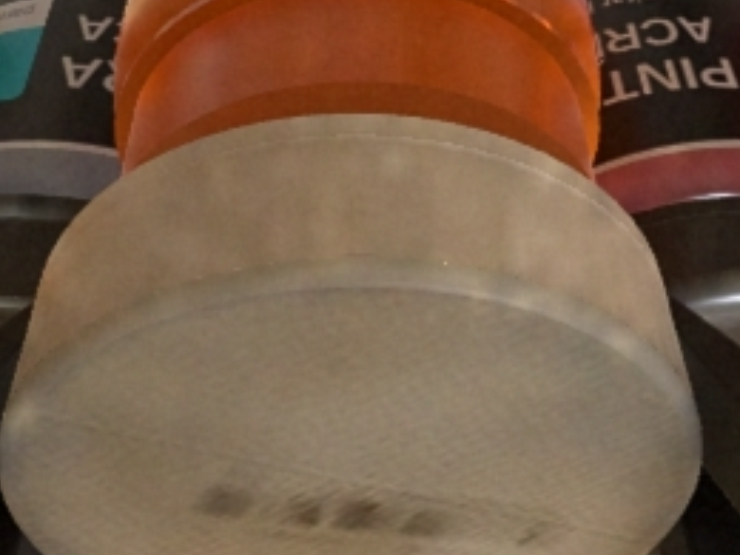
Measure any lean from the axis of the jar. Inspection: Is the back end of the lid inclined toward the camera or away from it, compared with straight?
The back end is inclined 6° toward the camera.
